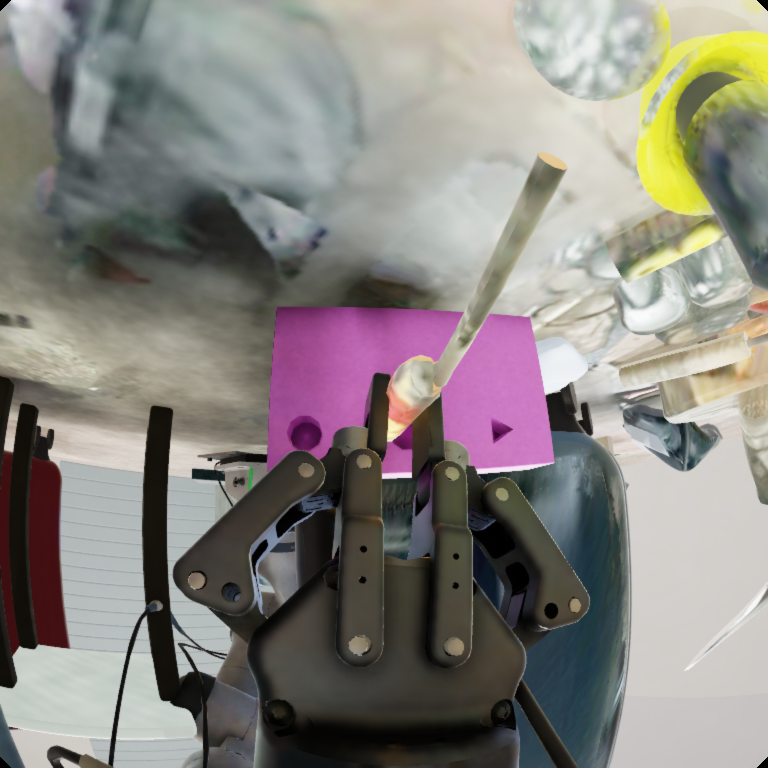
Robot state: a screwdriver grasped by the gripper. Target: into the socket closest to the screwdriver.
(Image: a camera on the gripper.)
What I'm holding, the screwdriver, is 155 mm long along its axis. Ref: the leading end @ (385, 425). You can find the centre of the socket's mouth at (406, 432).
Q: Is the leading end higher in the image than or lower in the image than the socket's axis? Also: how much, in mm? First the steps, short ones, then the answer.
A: Leading end at (385, 425), socket at (406, 432)
Gap along the axis ≈ 13.4 mm
Pushed straight in, it lands at (382, 430)
Its miss has a component of 1.3 px up in the image
Scale that way ≈ 1.75 px/mm
Offset = 1.3 / 1.75 = 0.7 mm
Answer: higher, 0.7 mm

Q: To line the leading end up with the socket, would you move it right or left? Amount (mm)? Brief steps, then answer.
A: Leading end at (385, 425), socket at (406, 432)
Gap along the axis ≈ 13.4 mm
Pushed straight in, it lands at (382, 430)
Its miss has a component of 24.5 px left
Scale that way ≈ 1.77 px/mm
Offset = 24.5 / 1.77 = 13.8 mm
Answer: right, 13.8 mm

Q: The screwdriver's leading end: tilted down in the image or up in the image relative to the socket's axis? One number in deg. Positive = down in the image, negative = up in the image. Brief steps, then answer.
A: Leading end at (385, 425)
50 mm back along its center line: (406, 391)
If it were straight, that would be at (402, 397)
The difference has a component of 6.1 px up in the image
At about 2.42 px/mm, that's 6.1 / 2.42 = 2.5 mm
Its back end leans asin(2.5 / 50) = 3° that way, so its leading end points down in the image
Answer: 3

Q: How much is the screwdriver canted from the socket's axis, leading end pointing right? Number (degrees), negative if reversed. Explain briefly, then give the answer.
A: Leading end at (385, 425)
50 mm back along its center line: (406, 391)
If it were straight, that would be at (402, 397)
The difference has a component of 4.6 px right
At about 2.5 px/mm, that's 4.6 / 2.5 = 1.8 mm
Its back end leans asin(1.8 / 50) = 2° that way, so its leading end points left
Answer: -2

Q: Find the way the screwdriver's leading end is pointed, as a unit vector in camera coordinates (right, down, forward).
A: [-0.16, 0.37, 0.91]

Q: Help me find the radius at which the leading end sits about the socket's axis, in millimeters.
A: 13.9 mm
